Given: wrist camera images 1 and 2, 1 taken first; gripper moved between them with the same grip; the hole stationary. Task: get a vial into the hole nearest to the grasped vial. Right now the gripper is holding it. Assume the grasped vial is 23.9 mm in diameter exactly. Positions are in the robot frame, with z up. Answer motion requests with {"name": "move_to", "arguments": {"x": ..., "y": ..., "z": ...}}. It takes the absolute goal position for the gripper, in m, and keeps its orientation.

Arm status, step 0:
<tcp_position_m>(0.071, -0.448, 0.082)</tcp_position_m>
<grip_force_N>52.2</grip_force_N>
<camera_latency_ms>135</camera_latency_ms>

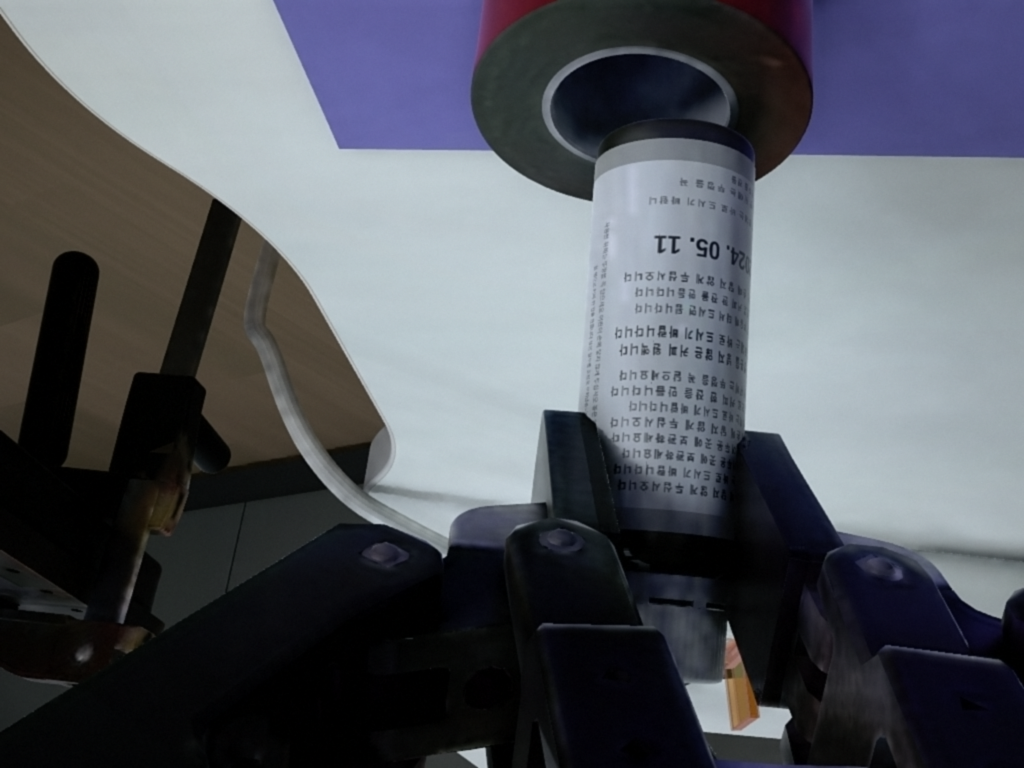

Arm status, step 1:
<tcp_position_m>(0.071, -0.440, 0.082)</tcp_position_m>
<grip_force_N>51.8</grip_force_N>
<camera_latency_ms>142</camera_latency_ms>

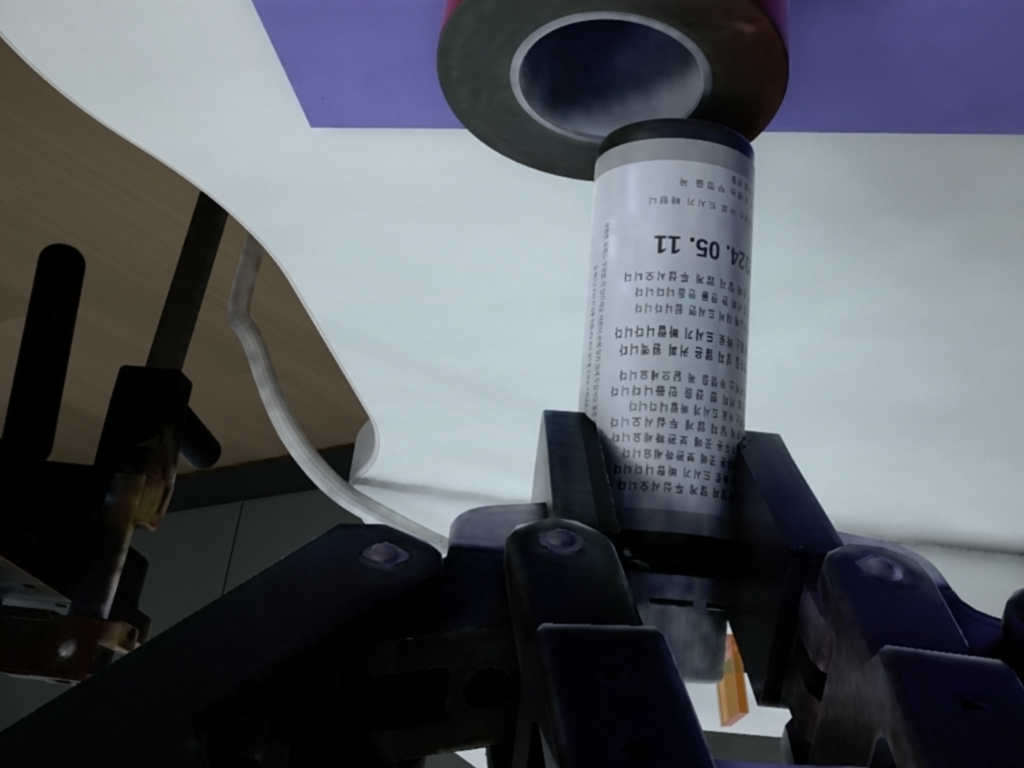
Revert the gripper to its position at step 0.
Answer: {"name": "move_to", "arguments": {"x": 0.071, "y": -0.448, "z": 0.082}}
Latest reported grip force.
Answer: 51.8 N
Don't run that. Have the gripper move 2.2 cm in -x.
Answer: {"name": "move_to", "arguments": {"x": 0.049, "y": -0.440, "z": 0.082}}
